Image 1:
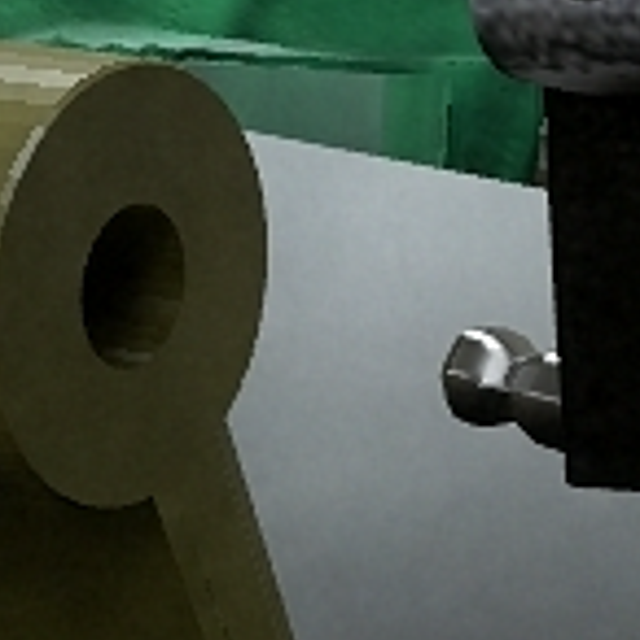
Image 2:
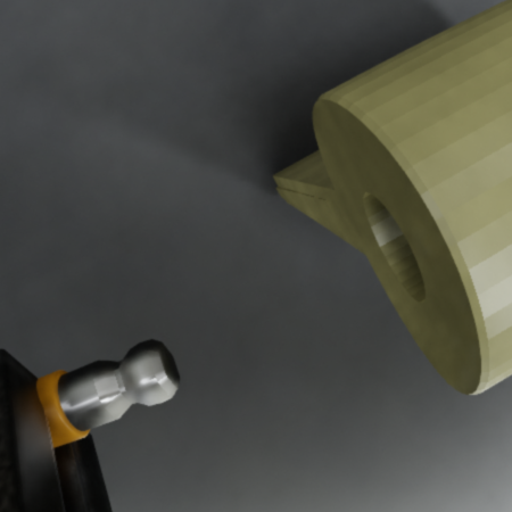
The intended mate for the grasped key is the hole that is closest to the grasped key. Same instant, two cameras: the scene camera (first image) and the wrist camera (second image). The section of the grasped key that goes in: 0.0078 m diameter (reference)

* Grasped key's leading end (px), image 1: (461, 368)
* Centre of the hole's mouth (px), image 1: (133, 286)
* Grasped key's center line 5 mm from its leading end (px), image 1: (528, 387)
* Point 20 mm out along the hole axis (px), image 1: (390, 326)
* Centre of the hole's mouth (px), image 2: (394, 247)
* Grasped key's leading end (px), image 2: (170, 364)
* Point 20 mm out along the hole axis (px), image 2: (201, 351)
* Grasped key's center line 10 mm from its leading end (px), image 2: (84, 398)
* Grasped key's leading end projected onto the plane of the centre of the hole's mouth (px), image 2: (386, 249)
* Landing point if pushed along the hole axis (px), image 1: (154, 319)
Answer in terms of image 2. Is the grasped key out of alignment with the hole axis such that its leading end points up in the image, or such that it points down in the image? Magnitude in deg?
Down, 5°
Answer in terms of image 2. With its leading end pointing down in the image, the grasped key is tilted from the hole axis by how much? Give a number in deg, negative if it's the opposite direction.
5
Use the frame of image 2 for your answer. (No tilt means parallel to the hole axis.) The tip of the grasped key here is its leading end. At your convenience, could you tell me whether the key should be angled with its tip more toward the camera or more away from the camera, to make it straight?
Away
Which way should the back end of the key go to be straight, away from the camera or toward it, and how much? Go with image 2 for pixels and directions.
Toward the camera, 4 degrees.
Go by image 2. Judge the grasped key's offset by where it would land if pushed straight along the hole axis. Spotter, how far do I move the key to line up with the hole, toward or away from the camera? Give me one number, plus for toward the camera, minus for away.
+3.3 mm
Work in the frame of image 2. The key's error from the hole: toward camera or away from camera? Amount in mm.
Away from camera, 3.3 mm.
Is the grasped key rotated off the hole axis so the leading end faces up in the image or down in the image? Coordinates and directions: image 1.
Up
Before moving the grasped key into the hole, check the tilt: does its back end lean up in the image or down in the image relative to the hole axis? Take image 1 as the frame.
Down
